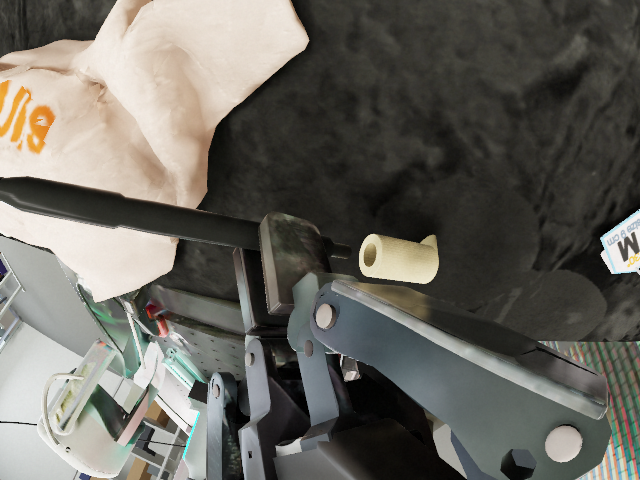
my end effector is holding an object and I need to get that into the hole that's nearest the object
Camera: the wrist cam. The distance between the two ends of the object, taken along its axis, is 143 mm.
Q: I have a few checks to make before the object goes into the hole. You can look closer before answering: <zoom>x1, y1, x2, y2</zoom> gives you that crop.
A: <zoom>300, 220, 400, 320</zoom>
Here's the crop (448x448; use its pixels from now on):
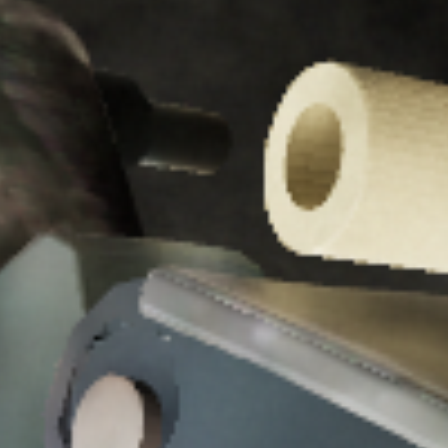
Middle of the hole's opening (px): [312, 156]
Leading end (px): [209, 142]
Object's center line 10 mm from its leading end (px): [134, 130]
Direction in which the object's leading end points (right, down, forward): [0.76, 0.15, 0.63]
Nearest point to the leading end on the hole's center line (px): [208, 138]
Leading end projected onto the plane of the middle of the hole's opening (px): [314, 160]

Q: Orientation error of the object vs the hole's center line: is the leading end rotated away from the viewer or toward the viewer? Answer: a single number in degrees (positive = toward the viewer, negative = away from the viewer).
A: -17
